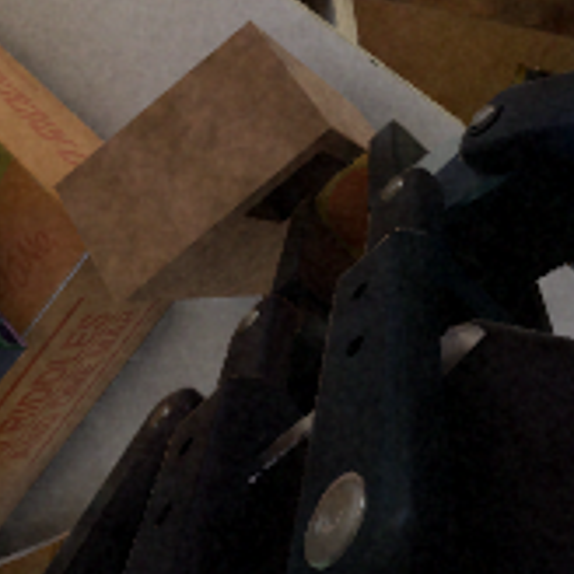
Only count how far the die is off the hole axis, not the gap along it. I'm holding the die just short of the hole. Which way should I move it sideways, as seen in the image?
Left.
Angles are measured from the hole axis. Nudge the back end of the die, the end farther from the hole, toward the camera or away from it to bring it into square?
Toward the camera
